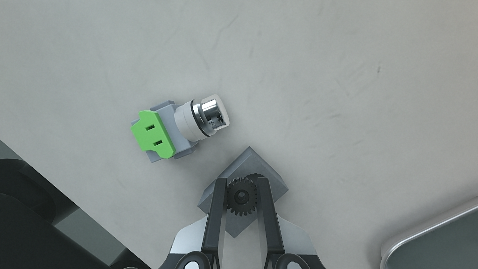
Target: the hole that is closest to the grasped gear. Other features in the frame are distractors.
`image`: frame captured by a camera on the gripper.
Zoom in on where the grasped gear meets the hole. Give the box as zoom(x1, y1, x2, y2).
zoom(180, 120, 290, 230)
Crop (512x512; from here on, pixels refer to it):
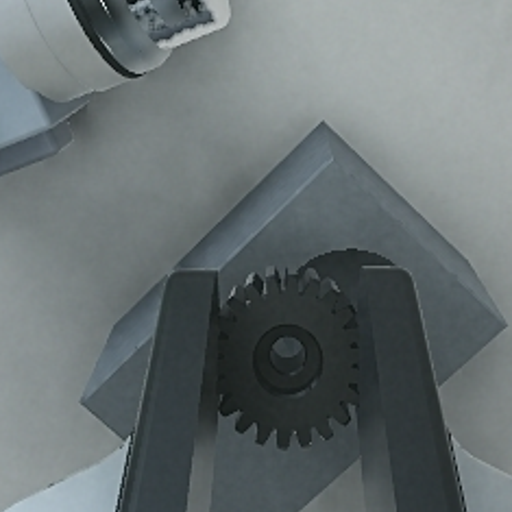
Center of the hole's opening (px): (348, 315)
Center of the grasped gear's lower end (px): (287, 340)
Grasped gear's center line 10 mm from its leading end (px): (287, 357)
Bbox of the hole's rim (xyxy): [278, 249, 419, 380]
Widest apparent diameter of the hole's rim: 142 px
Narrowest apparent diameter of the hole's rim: 130 px
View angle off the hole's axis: 29.6°
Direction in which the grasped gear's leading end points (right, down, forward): [0.01, 0.17, 0.99]
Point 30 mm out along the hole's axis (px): (372, 444)
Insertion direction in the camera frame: [0.01, -0.16, 0.99]
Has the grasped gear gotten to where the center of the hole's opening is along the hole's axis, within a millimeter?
No
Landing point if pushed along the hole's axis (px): (286, 300)
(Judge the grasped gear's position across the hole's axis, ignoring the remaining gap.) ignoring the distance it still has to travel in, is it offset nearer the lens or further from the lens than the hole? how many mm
nearer the lens, 3.8 mm
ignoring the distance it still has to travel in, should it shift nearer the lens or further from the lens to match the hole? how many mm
further from the lens, 3.8 mm
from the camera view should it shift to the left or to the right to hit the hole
to the right
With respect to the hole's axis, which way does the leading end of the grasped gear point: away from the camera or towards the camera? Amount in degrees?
Away, 18.6°
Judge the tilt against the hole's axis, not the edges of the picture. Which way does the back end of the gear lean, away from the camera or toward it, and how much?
Toward the camera, 18.6 degrees.
